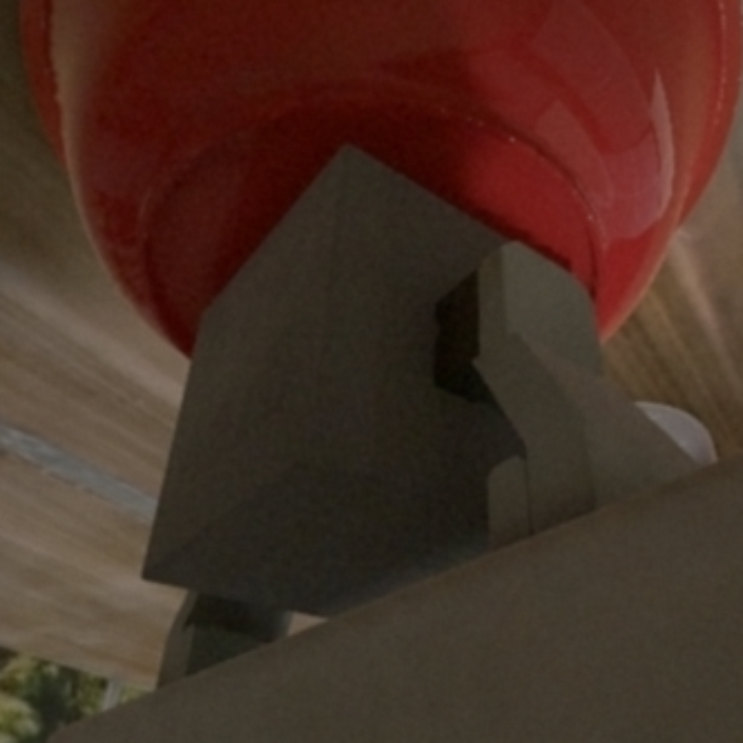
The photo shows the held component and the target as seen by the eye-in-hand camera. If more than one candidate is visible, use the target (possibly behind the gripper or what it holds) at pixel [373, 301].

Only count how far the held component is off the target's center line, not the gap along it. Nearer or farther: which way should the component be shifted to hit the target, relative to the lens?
Farther
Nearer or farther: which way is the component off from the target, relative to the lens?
Nearer
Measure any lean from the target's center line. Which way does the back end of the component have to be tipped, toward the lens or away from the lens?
Toward the lens
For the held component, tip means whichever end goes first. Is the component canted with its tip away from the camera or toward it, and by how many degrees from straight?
Tip toward the camera, 3°
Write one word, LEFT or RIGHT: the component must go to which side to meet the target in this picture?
LEFT
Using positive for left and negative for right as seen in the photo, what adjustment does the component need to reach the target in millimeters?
+2.8 mm
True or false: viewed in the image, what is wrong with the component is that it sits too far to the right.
True
